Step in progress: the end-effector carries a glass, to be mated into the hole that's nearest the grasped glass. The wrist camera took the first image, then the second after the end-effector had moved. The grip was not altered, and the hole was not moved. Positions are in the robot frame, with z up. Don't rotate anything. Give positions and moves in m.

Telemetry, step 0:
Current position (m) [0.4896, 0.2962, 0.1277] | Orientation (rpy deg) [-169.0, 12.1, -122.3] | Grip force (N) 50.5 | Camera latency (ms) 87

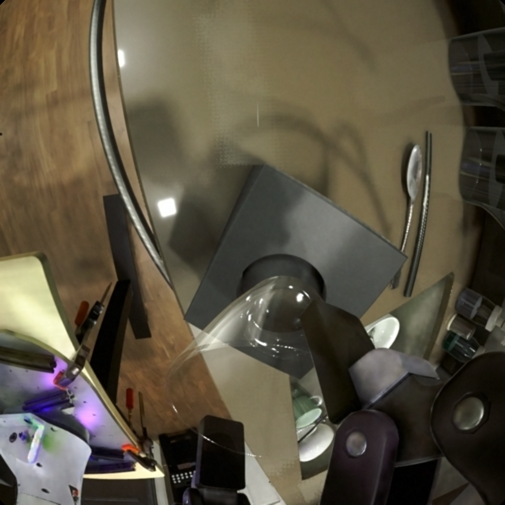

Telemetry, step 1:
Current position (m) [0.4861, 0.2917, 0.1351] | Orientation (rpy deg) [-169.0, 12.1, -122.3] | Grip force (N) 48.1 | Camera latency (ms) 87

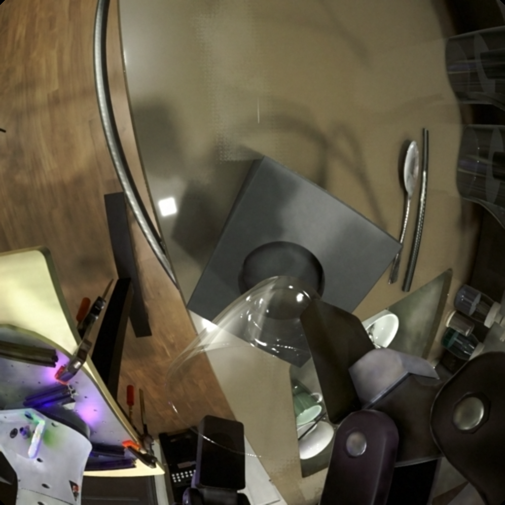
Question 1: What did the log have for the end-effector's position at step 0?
[0.4896, 0.2962, 0.1277]
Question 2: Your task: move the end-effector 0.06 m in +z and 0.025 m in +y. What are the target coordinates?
[0.4861, 0.3167, 0.1951]
